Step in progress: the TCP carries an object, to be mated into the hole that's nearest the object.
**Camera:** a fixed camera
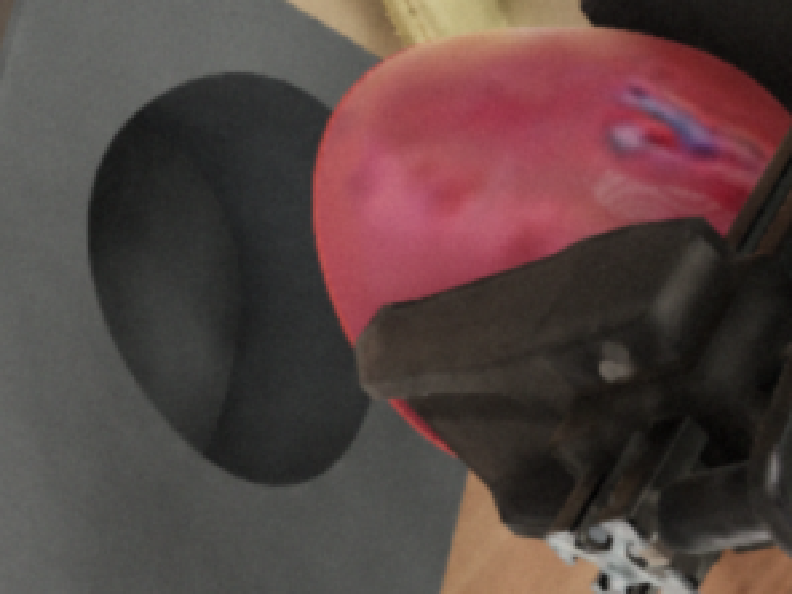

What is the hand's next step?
Move the object 2.2 mm toward the top of the picture and 1.1 mm nearer to the camera. Then push it straight in.
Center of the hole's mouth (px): (252, 275)
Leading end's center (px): (471, 250)
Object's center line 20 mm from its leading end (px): (617, 224)
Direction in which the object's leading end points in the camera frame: [-0.64, 0.16, 0.75]
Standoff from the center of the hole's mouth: 31.7 mm
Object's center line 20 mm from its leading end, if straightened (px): (615, 219)
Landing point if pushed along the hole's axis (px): (264, 293)
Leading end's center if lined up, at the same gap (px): (459, 230)
